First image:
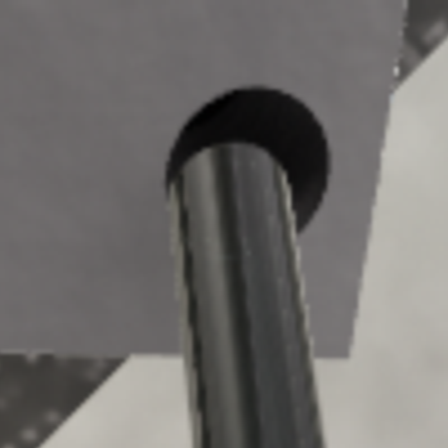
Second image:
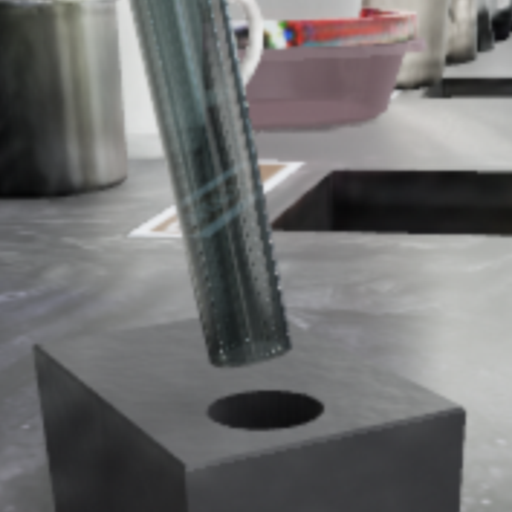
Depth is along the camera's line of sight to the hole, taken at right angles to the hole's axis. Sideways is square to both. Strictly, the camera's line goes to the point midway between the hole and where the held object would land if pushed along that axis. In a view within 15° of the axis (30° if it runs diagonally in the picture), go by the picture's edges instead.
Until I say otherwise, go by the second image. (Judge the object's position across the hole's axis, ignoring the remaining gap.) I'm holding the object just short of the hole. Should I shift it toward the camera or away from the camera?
I should shift it toward the camera.
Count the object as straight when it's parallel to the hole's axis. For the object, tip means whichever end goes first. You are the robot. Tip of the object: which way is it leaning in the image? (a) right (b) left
a
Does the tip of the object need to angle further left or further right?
Further left
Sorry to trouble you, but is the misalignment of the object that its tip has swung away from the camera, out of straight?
No
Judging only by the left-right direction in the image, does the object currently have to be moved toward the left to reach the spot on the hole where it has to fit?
No
